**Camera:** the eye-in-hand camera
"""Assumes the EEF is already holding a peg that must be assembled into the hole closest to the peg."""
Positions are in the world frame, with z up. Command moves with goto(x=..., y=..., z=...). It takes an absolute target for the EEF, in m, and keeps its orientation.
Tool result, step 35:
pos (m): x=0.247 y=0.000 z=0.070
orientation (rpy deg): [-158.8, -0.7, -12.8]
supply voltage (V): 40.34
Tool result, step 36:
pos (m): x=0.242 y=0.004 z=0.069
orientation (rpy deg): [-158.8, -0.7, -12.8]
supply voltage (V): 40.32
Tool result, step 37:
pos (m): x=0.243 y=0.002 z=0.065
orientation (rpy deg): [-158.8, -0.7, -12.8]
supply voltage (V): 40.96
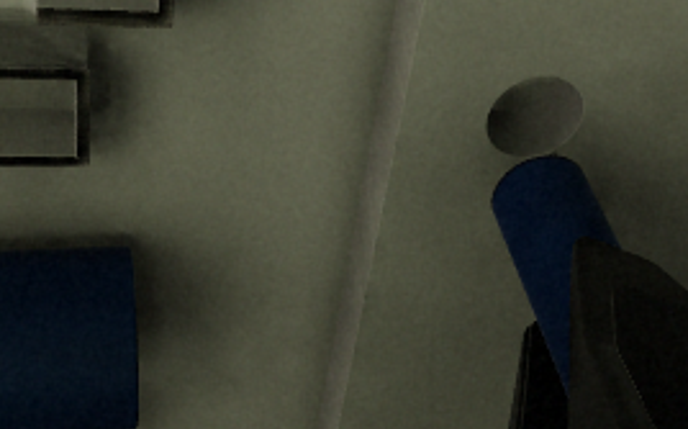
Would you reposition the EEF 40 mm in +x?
goto(x=0.283, y=0.002, z=0.065)
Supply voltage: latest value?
40.96 V
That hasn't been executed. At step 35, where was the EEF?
x=0.247 y=0.000 z=0.070
